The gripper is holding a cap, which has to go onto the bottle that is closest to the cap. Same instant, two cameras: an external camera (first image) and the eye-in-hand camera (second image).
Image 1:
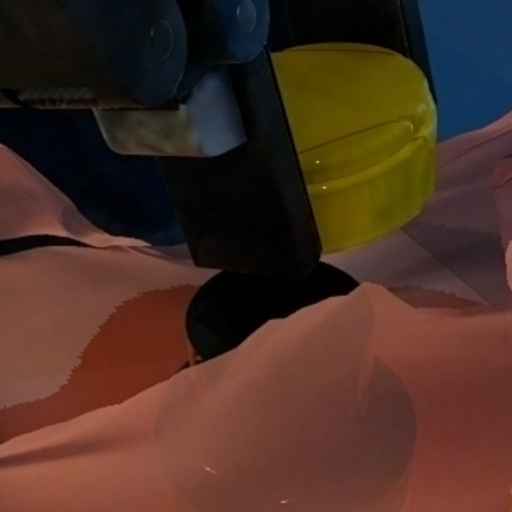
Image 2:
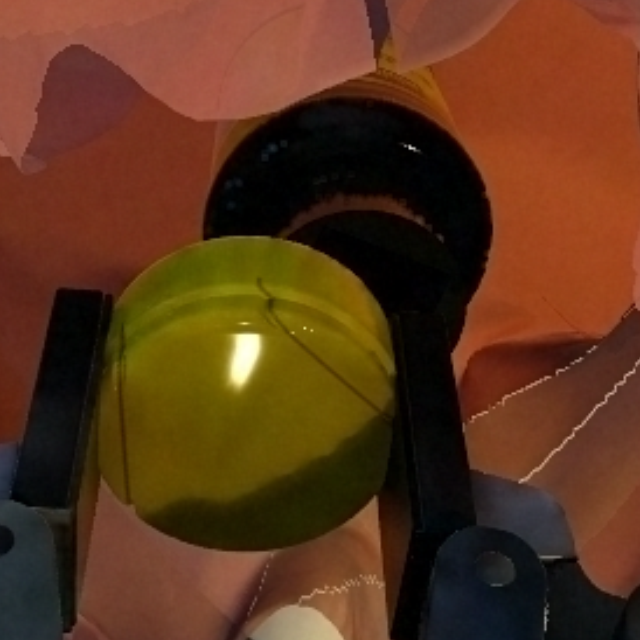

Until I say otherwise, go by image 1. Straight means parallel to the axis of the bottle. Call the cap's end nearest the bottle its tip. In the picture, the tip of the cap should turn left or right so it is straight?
left

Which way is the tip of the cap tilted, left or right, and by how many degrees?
Right, 6.3 degrees

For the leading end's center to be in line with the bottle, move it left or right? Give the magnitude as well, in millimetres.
left, 6.9 mm

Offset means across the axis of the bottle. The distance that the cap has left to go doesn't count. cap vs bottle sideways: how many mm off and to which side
6.9 mm, right

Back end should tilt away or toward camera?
toward

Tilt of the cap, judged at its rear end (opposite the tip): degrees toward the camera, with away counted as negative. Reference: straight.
-3.6°

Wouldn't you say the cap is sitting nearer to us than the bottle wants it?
No

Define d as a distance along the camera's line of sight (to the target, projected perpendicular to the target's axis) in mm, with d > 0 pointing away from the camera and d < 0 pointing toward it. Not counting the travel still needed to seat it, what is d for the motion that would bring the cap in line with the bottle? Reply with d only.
-14.8

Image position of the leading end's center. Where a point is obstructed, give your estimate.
(316, 186)

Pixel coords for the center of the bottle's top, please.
(278, 316)

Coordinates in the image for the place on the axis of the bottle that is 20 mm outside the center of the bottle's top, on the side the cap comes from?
(275, 226)

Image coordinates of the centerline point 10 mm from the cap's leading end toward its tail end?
(309, 136)

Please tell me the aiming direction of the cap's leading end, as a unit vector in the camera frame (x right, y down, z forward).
[0.25, 0.73, 0.63]

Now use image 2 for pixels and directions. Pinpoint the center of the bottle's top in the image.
(359, 309)

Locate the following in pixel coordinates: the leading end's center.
(249, 361)

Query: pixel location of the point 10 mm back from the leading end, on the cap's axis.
(247, 406)

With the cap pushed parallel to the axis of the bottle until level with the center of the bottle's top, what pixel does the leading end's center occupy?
(250, 307)

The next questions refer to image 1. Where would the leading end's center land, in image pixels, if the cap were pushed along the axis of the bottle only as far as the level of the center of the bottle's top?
(316, 259)

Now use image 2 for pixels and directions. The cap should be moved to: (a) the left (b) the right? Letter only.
b

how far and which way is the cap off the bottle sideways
16.3 mm left

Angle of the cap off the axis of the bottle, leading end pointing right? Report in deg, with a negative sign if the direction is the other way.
1.3
